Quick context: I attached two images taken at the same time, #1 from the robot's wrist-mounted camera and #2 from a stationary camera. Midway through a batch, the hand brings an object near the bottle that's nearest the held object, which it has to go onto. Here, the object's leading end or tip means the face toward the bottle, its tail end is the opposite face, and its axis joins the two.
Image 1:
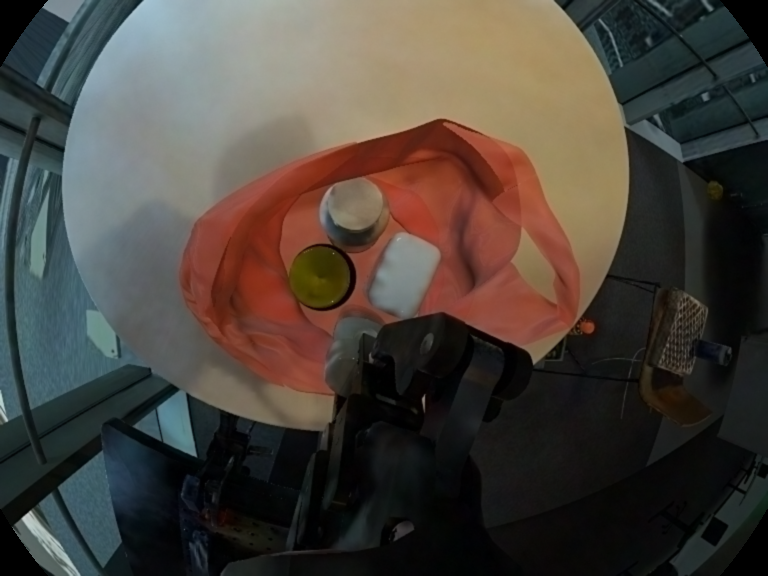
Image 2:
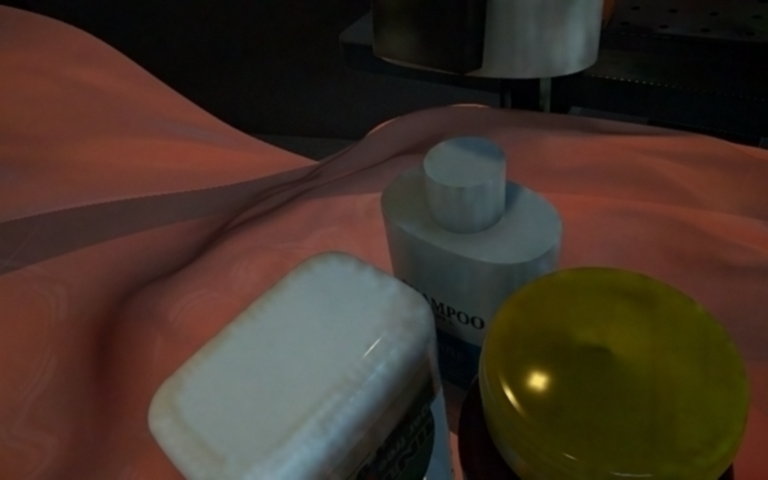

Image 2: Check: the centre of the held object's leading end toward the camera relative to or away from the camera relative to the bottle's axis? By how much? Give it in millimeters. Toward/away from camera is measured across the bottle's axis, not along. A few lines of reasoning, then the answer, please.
Image 2: leading end at (479, 56), bottle at (464, 160)
Image 1: leading end at (364, 364), bottle at (366, 344)
Let g be the gap along the axis, d the offset away from image 2's camera, and s the offset to the right in image 2
s ≈ 4.1 mm
In image 2 it looks 20.6 mm out along the axis: 0.79 g + 0.61 d - 0.01 s = 20.6
In image 1 it looks 10.6 mm out along the axis: 0.22 g + 0.97 d - 0.06 s = 10.6
Solving: g = 21.2 mm, d = 6.4 mm
Answer: 6.4 mm away

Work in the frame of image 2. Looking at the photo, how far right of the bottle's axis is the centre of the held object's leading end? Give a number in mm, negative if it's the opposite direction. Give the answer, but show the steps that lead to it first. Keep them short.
Leading end at (479, 56), bottle at (464, 160)
Gap along the axis ≈ 21.1 mm
Pushed straight on, it lands at (481, 142)
Its miss has a component of 18.3 px right
Scale that way ≈ 4.51 px/mm
Offset = 18.3 / 4.51 = 4.1 mm
Answer: +4.1

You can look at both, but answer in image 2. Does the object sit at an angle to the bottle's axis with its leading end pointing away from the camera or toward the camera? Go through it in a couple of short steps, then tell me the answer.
If it were straight, the object would be seen about 63° from end-on
It's seen about 78° from end-on
Its tail end leans 78 - 63 = 15° away from the camera, so its leading end points toward the camera
Answer: toward

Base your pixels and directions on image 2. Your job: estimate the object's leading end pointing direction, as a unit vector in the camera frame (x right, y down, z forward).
[0.07, 0.86, 0.50]

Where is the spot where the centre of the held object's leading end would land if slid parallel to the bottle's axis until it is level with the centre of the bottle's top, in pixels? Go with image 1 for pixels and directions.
(362, 355)
